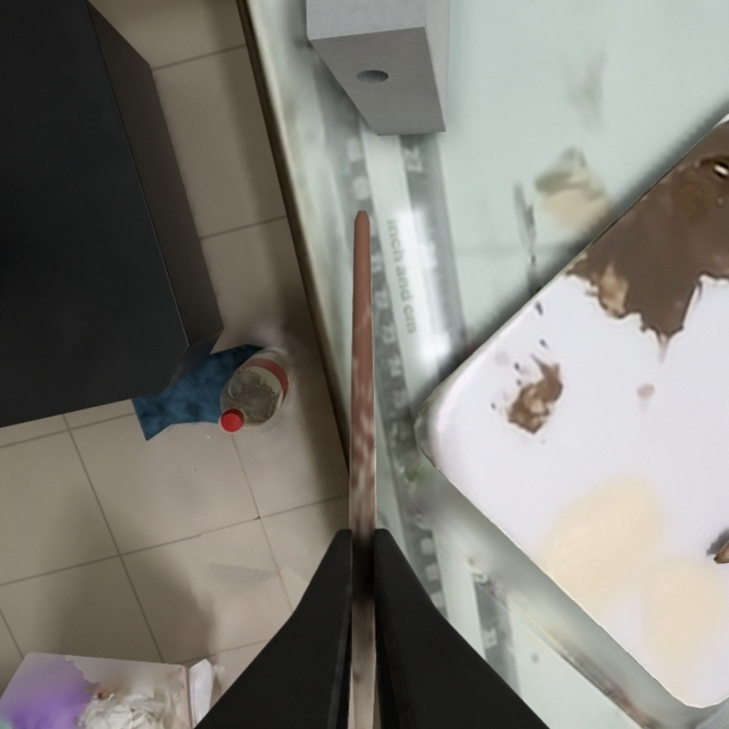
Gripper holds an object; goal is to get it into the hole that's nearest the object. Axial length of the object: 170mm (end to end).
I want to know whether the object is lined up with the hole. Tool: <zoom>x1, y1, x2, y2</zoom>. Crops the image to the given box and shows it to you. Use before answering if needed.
<zoom>150, 20, 520, 390</zoom>
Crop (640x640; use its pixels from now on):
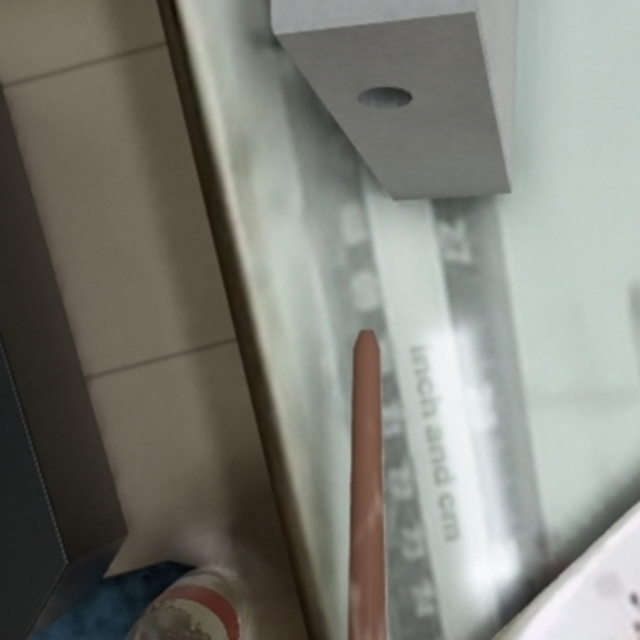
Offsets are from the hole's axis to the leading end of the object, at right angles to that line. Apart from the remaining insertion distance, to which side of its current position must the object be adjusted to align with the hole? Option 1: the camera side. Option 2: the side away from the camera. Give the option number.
1
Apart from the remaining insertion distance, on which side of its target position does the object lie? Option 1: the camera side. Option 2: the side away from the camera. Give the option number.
2
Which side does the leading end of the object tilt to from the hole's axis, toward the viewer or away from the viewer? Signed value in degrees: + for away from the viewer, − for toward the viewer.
1
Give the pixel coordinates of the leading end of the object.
[366, 330]
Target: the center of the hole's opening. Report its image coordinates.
[385, 98]
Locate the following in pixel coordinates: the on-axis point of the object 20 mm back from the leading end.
[367, 506]
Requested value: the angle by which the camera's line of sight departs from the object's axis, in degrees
82°
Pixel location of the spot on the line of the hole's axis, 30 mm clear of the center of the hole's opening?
[385, 389]
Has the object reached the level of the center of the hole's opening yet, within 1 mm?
no
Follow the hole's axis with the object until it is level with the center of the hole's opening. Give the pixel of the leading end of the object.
[365, 104]
